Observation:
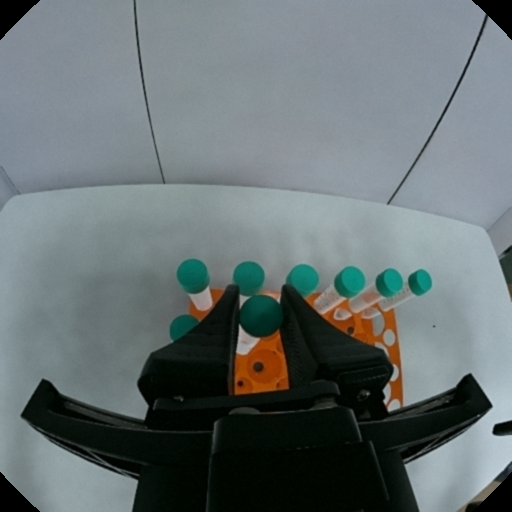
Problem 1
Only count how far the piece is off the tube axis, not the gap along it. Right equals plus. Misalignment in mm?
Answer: 5 mm
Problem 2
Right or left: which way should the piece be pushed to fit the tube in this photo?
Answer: It should be pushed to the left.
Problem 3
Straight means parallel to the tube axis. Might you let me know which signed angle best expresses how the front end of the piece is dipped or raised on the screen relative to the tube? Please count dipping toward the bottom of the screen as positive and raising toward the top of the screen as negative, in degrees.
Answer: -9.9°
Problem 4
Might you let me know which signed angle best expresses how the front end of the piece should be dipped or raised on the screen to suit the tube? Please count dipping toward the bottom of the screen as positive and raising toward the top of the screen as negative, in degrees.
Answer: +9.9°
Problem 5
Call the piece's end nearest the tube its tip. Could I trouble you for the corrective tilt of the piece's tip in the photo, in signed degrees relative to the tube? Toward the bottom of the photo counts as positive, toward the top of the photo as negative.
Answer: +9.9°
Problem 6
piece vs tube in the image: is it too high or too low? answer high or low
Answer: high
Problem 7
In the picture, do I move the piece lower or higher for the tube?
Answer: Move it lower in the picture.
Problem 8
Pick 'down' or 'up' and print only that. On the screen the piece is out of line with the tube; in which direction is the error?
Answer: up
